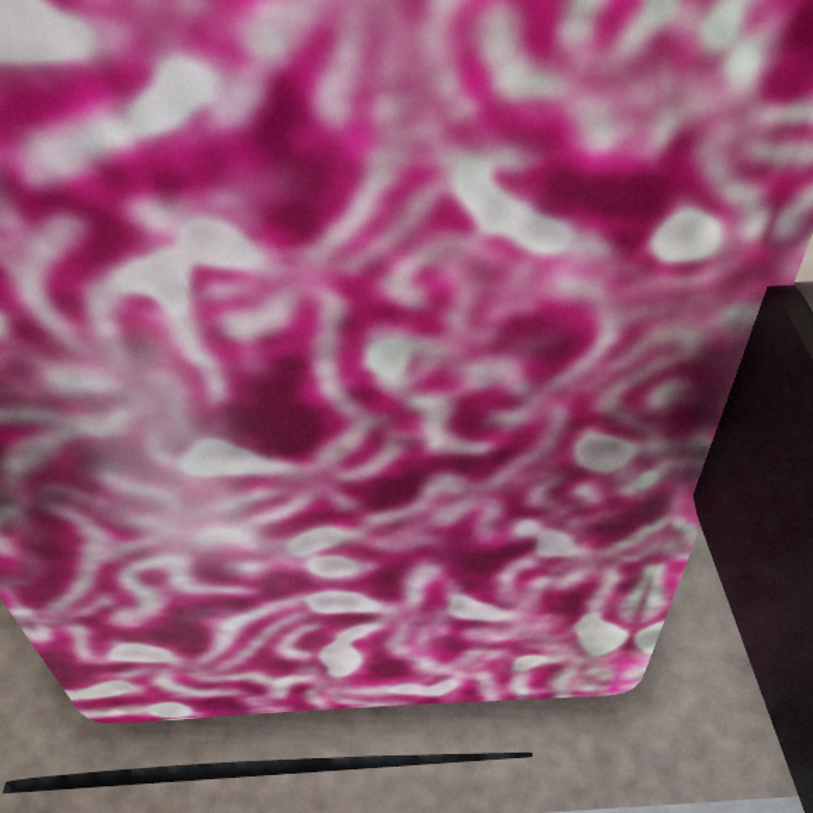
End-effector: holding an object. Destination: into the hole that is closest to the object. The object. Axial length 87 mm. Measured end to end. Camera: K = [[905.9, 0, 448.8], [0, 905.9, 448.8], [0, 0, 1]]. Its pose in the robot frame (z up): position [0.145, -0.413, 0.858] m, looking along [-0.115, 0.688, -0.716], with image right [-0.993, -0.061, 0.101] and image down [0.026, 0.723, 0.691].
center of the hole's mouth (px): [274, 766]
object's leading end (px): [367, 707]
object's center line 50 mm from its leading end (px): [332, 369]
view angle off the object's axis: 25.7°
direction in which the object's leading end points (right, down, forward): [-0.02, 0.66, 0.75]
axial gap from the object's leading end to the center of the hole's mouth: 10.4 mm
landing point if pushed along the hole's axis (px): [371, 754]
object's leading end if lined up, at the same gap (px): [263, 719]

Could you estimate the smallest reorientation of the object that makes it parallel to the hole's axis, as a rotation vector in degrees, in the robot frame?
[5, 0, -1]

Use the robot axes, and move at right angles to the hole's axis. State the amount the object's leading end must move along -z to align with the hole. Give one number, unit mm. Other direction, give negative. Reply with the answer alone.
-0.5

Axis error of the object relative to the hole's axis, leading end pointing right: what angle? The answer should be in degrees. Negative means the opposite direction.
1.4

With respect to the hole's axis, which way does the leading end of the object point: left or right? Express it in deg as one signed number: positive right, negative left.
1.4

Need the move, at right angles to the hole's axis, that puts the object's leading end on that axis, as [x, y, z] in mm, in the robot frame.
[11.0, 0.4, 0.5]

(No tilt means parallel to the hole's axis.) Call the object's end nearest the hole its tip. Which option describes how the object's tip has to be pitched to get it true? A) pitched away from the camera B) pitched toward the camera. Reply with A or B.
B
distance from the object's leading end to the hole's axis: 11.0 mm
